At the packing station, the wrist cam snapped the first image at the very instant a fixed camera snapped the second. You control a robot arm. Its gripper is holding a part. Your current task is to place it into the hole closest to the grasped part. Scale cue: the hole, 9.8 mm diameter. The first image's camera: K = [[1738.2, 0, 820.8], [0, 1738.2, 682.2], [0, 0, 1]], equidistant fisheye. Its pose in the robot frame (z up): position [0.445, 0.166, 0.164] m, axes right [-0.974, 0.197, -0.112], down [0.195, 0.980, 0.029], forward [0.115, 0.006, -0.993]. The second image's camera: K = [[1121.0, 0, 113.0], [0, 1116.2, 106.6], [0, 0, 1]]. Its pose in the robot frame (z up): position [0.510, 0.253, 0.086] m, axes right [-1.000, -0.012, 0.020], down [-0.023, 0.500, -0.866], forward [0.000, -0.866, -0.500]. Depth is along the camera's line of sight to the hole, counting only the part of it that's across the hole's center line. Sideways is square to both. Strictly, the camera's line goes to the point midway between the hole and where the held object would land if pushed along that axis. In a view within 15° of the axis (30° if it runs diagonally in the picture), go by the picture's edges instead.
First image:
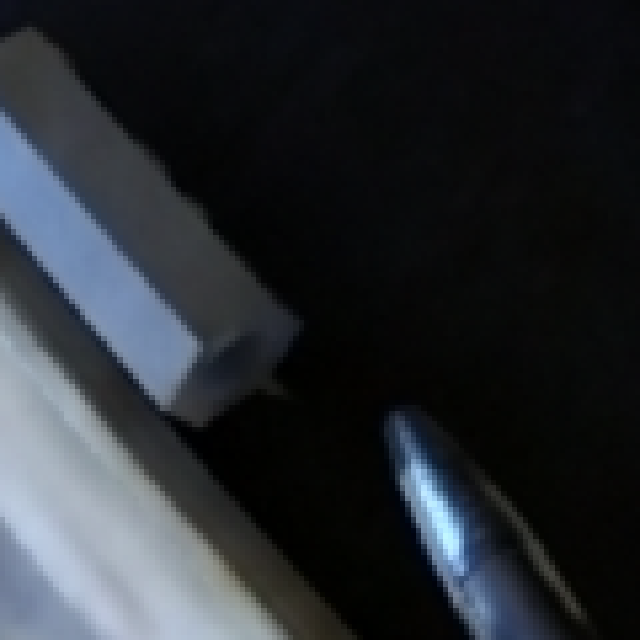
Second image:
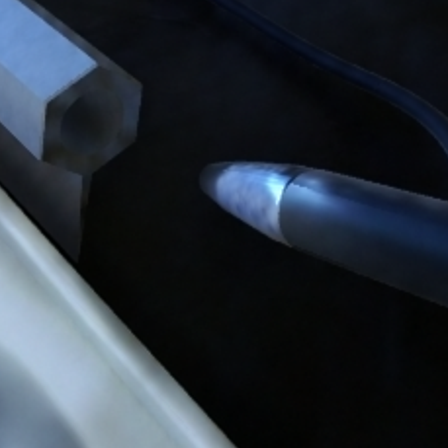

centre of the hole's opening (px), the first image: [235, 366]
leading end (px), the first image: [404, 421]
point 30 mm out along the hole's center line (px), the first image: [431, 586]
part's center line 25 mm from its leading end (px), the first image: [520, 610]
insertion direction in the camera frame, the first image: [-0.69, -0.72, 0.06]
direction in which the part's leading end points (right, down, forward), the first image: [-0.53, -0.74, 0.41]
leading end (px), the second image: [213, 179]
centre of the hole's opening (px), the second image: [92, 122]
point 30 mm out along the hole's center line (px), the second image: [229, 241]
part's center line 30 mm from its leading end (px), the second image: [360, 226]
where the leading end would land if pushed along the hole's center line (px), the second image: [144, 122]
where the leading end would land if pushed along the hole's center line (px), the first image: [301, 309]
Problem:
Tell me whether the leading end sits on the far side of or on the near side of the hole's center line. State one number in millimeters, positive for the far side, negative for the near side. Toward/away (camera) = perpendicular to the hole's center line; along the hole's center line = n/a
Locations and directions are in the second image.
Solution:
7.3
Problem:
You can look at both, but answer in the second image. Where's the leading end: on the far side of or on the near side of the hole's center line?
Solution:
far side
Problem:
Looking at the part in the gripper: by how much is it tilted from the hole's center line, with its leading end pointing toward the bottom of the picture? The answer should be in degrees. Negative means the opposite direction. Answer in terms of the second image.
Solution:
11
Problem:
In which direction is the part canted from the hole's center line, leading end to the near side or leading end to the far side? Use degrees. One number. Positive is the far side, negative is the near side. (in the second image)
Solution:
20
